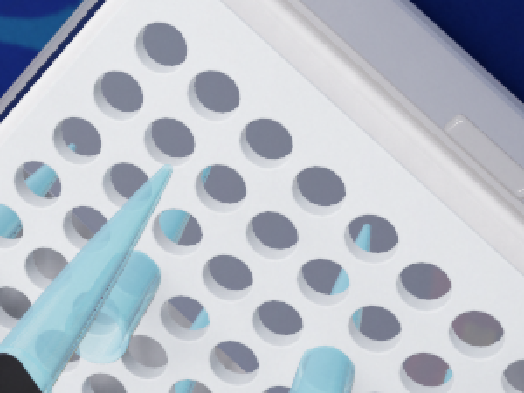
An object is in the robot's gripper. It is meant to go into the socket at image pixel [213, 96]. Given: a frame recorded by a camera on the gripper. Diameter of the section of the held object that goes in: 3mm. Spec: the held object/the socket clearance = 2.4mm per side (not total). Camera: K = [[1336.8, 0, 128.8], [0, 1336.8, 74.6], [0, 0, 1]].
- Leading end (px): [168, 168]
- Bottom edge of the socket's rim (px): [213, 121]
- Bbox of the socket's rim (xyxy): [187, 71, 239, 121]
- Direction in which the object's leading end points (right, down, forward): [0.33, -0.36, 0.88]
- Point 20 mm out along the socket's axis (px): [177, 145]
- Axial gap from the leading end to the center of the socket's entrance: 19.3 mm
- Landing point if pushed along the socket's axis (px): [203, 119]
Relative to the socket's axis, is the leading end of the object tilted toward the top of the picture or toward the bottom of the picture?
Up
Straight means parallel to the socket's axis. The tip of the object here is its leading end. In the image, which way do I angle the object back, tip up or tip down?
Tip down
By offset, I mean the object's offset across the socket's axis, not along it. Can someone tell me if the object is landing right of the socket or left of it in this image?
It's landing left of it.
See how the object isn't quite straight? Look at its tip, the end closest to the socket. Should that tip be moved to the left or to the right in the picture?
Left
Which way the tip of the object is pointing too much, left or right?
It points too much to the right.
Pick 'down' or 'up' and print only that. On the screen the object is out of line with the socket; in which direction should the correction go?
up
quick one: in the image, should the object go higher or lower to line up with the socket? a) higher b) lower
a
